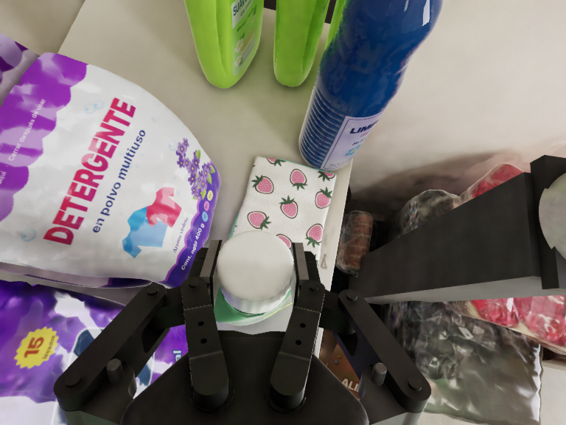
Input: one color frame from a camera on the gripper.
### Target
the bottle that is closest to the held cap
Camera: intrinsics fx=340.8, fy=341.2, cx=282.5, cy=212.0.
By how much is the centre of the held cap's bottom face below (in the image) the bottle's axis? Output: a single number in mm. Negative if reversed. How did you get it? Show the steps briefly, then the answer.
Leading end at (255, 280), bottle at (250, 286)
Gap along the axis ≈ 5.2 mm
Pushed straight on, it lands at (255, 280)
Its miss has a component of 6.0 px toward the top of the picture
Scale that way ≈ 1.6 px/mm
Offset = 6.0 / 1.6 = 3.8 mm
Final answer: -3.8
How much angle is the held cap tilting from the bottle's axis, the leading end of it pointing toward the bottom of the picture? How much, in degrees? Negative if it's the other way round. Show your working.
Leading end at (255, 280)
30 mm back along its center line: (255, 265)
If it were straight, that would be at (255, 275)
The difference has a component of 9.8 px toward the top of the picture
At about 1.85 px/mm, that's 9.8 / 1.85 = 5.3 mm
Its upper end leans asin(5.3 / 30) = 10° that way, so its leading end points toward the bottom of the picture
Final answer: 10
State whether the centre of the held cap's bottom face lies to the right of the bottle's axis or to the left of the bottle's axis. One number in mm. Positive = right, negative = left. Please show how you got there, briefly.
Leading end at (255, 280), bottle at (250, 286)
Gap along the axis ≈ 5.2 mm
Pushed straight on, it lands at (255, 280)
Its miss has a component of 4.9 px right
Scale that way ≈ 1.57 px/mm
Offset = 4.9 / 1.57 = 3.1 mm
Final answer: 3.1
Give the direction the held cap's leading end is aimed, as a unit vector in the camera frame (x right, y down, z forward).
[-0.08, 0.44, 0.89]
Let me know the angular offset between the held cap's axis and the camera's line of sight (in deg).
15 degrees
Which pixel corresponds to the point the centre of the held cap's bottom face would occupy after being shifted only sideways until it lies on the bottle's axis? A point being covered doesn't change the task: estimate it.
(250, 286)
